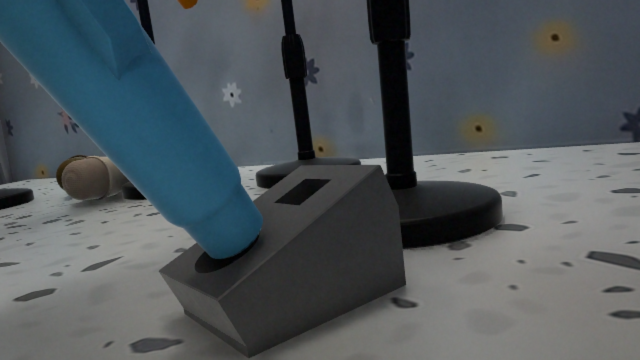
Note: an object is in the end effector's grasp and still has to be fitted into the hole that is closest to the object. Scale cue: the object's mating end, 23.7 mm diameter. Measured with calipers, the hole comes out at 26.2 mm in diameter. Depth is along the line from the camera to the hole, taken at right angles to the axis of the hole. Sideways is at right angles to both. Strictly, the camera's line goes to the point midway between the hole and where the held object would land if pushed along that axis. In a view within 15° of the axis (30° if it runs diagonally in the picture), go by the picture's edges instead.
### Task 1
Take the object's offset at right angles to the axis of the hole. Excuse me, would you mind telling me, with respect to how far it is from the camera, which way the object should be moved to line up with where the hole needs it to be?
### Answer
Farther from the camera

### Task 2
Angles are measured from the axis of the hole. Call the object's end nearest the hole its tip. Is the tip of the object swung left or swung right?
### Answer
It's swung right.

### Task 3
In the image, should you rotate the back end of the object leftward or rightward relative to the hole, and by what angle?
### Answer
Rightward, 7°

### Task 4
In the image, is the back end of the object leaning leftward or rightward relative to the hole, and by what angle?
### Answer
Leftward, 7°

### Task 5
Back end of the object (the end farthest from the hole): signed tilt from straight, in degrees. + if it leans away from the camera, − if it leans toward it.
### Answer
-9°

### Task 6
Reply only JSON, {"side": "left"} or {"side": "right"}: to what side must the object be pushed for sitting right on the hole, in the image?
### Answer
{"side": "left"}

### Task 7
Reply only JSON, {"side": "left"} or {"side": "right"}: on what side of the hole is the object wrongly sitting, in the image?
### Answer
{"side": "right"}

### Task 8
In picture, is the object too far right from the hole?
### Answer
Yes
